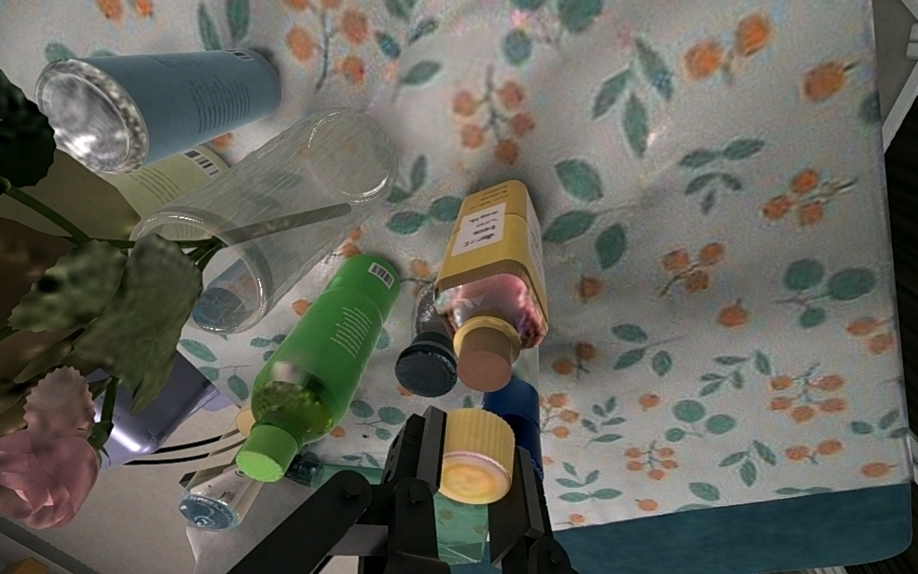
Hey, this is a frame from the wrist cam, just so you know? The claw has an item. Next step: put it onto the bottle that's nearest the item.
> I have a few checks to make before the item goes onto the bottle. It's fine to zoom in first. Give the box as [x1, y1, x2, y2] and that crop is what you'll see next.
[370, 320, 620, 570]
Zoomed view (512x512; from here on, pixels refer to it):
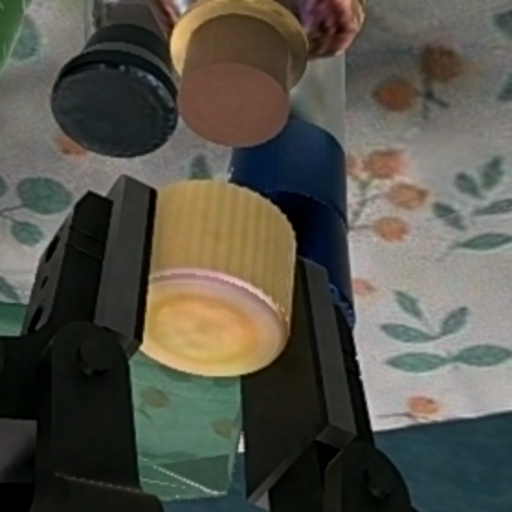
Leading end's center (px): (214, 235)
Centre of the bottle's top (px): (232, 106)
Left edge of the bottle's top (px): (176, 98)
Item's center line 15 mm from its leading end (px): (203, 305)
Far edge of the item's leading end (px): (208, 284)
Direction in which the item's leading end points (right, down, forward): [0.16, -0.53, 0.83]
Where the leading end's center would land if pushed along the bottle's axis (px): (232, 95)
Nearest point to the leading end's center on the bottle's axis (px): (215, 246)

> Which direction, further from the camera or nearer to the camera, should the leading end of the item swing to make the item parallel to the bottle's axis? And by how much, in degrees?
0°

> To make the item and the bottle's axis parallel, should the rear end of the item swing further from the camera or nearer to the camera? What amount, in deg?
0°

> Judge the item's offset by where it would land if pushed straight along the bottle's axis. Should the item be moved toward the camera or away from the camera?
away from the camera

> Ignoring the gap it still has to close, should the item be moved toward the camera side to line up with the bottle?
No

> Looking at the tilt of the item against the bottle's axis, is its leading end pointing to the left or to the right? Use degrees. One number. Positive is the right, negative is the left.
1
